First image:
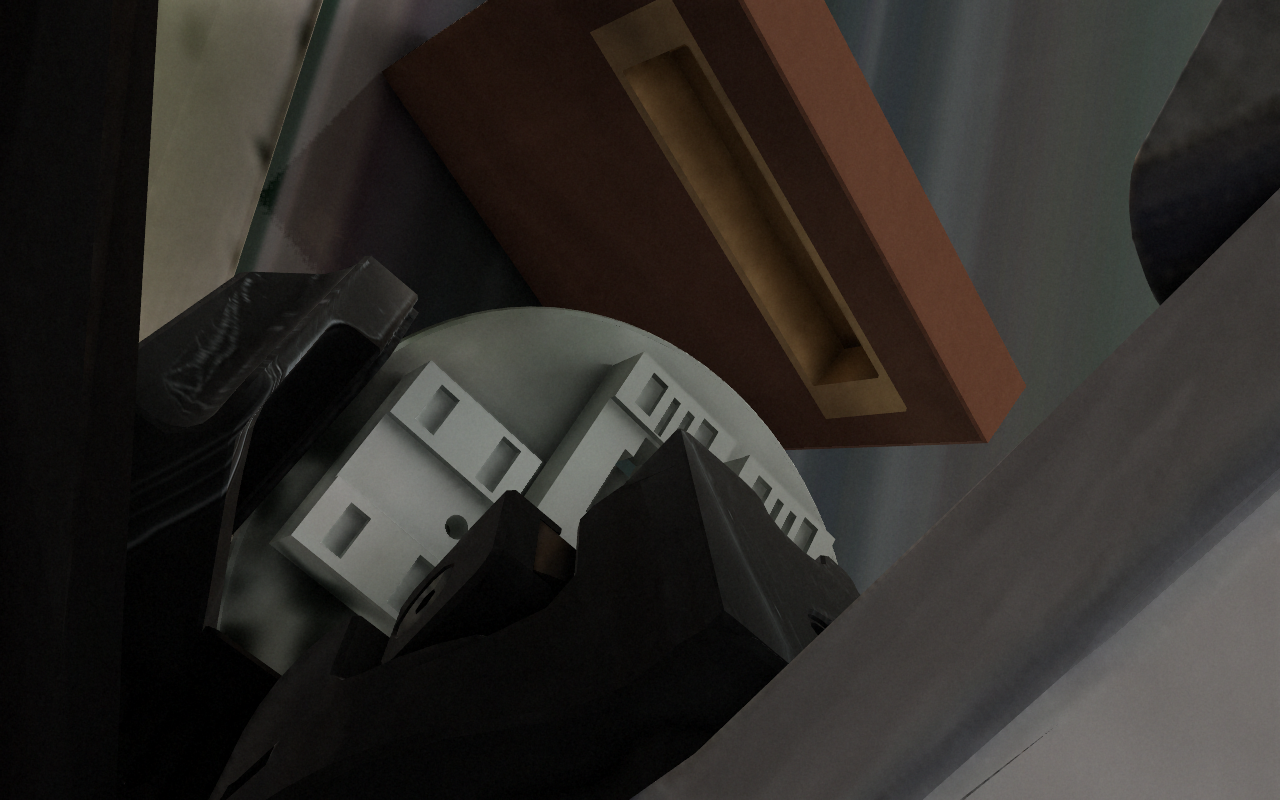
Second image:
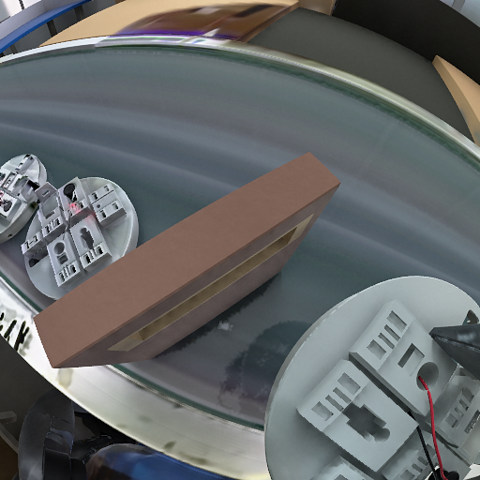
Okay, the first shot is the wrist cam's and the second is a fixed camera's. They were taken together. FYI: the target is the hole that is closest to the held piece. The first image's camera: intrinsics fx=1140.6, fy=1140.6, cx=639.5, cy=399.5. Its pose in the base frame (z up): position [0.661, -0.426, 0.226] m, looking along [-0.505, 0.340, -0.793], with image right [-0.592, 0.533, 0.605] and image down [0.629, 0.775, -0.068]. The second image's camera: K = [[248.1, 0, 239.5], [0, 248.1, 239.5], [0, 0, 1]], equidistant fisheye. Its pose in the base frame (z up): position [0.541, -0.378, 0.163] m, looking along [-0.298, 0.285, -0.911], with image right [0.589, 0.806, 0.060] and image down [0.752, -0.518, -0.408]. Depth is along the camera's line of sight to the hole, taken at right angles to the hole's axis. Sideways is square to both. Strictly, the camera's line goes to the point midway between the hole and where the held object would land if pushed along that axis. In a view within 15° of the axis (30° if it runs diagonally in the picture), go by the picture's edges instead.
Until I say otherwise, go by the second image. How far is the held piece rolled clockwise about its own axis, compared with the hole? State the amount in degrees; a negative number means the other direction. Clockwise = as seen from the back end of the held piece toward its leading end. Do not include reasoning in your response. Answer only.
-8
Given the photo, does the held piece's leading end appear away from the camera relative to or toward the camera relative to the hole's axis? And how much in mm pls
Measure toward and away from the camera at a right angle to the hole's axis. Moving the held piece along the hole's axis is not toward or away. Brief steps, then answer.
The second image: leading end at [310, 328], hole at [218, 286]
The first image: leading end at [719, 404], hole at [755, 229]
Let g be the gap along the axis, d the offset away from the second image's camera, and s the offset to the right in the second image
s ≈ 16.6 mm
In the second image it looks 30.6 mm out along the axis: 0.98 g + 0.2 d - 0.02 s = 30.6
In the first image it looks 25.2 mm out along the axis: 0.76 g + 0.64 d + 0.1 s = 25.2
Solving: g = 31.8 mm, d = -0.9 mm
So: Toward, 0.9 mm
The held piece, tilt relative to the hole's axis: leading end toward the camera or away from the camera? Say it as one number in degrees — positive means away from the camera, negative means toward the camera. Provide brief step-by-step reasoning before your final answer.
Leading end at [310, 328]
50 mm back along its center line: [400, 410]
If it were straight, that would be at [383, 422]
The difference has a component of 4.1 px toward the camera
At about 1.41 px/mm, that's 4.1 / 1.41 = 2.9 mm
Its back end leans asin(2.9 / 50) = 3° that way, so its leading end points away from the camera
So: 3
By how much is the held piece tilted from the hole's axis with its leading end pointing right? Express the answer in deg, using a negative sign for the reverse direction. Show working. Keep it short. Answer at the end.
Leading end at [310, 328]
50 mm back along its center line: [400, 410]
If it were straight, that would be at [383, 422]
The difference has a component of 19.5 px right
At about 2.69 px/mm, that's 19.5 / 2.69 = 7.2 mm
Its back end leans asin(7.2 / 50) = 8° that way, so its leading end points left
So: -8
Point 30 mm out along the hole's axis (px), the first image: [659, 327]
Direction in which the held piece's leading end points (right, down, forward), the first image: [0.46, -0.72, 0.52]
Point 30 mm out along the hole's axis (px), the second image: [268, 353]
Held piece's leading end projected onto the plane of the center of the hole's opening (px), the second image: [255, 258]
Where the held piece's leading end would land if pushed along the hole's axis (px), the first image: [815, 296]
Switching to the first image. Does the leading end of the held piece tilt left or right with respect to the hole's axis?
Left
